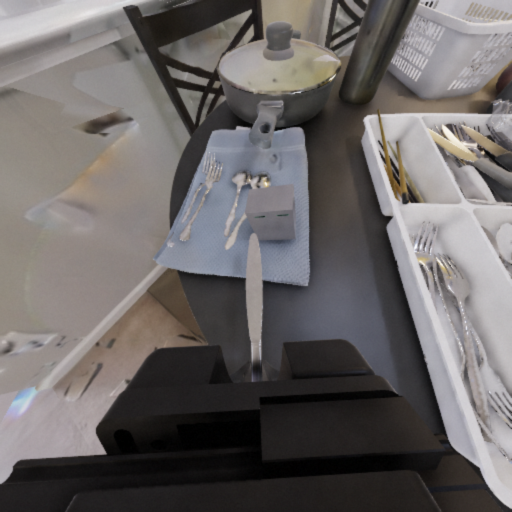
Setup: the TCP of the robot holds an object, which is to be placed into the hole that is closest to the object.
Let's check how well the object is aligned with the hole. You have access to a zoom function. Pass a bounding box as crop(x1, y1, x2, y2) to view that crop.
crop(190, 190, 290, 290)
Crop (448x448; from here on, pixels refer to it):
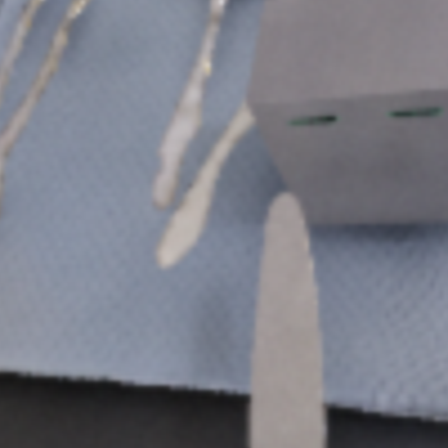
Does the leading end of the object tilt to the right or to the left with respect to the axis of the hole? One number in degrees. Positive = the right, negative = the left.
-9
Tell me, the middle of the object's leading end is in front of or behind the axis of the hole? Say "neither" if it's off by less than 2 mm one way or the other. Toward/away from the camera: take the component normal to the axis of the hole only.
Behind
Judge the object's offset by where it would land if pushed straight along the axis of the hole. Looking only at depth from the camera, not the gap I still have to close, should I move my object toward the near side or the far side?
Toward the near side.
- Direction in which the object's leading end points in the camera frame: [-0.03, -0.92, 0.40]
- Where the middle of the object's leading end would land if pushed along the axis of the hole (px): [293, 134]
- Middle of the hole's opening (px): [312, 120]
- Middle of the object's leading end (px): [284, 194]
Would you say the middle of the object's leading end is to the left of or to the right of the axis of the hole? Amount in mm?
Left, 4.8 mm
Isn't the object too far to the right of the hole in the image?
No
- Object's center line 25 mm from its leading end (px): [286, 280]
